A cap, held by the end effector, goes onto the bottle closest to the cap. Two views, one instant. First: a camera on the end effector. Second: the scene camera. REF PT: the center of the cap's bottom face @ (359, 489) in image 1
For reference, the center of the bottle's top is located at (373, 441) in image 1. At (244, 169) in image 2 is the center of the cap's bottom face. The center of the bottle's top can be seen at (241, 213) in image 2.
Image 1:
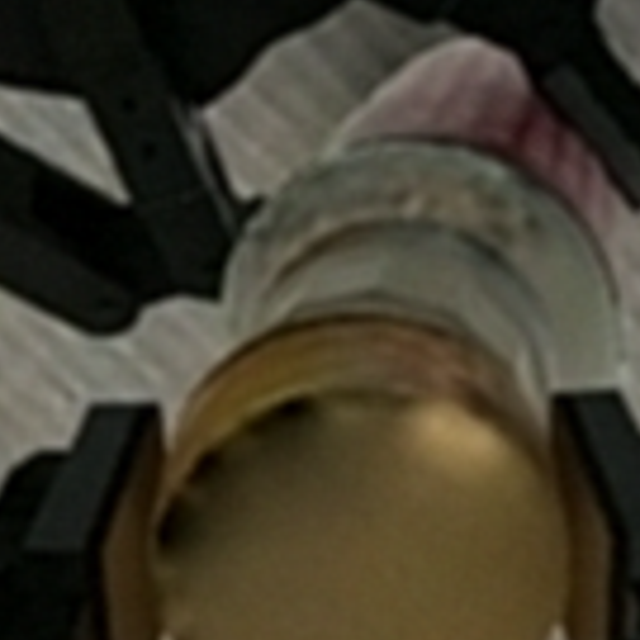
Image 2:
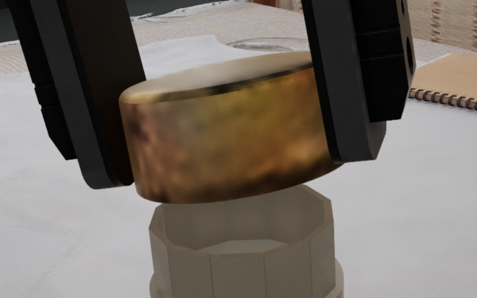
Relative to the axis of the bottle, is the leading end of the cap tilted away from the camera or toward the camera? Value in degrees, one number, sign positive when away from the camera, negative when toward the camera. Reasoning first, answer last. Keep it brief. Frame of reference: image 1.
Leading end at (359, 489)
10 mm back along its center line: (359, 538)
If it were straight, that would be at (344, 528)
The difference has a component of 4.1 px away from the camera
At about 9.01 px/mm, that's 4.1 / 9.01 = 0.5 mm
Its rear end leans asin(0.5 / 10) = 3° that way, so its leading end points toward the camera
Answer: -3
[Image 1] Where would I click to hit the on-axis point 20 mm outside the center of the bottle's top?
(344, 515)
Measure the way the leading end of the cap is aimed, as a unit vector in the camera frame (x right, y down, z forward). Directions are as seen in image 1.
[-0.02, -0.26, 0.96]
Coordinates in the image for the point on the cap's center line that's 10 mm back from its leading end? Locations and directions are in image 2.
(234, 117)
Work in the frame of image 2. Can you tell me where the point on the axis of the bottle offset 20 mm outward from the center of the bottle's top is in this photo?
(233, 112)
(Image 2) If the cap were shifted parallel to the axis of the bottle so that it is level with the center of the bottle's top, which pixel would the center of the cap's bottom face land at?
(247, 208)
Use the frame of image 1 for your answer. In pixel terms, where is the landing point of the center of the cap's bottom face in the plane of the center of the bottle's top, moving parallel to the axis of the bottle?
(370, 460)
